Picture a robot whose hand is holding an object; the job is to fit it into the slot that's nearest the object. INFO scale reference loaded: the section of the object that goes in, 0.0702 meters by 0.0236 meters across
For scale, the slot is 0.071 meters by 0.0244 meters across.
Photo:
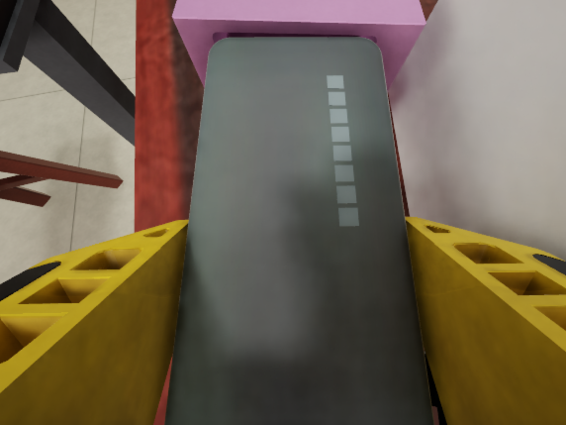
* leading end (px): [295, 52]
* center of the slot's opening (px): [294, 54]
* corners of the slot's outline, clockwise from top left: [210, 31], [379, 35], [364, 74], [223, 71]
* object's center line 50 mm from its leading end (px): [296, 160]
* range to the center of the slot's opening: 12.8 cm
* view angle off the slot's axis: 45.8 degrees
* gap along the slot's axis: 1.7 mm
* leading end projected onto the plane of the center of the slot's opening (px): [295, 49]
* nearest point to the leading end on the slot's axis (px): [294, 57]
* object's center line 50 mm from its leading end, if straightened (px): [294, 155]
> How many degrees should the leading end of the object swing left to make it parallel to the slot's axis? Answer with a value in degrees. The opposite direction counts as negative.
-0.7
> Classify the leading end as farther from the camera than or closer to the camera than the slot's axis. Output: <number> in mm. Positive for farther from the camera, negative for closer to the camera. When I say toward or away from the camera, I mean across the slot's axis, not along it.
-3.2
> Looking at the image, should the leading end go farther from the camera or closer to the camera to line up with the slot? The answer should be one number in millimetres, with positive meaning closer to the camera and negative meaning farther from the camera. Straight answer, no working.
-3.2
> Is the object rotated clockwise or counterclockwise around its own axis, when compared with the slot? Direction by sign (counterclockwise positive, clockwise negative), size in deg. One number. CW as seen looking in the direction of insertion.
1.2
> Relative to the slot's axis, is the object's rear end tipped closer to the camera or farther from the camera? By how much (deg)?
farther, 6.9 degrees
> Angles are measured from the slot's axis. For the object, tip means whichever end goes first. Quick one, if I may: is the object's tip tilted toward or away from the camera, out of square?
Toward
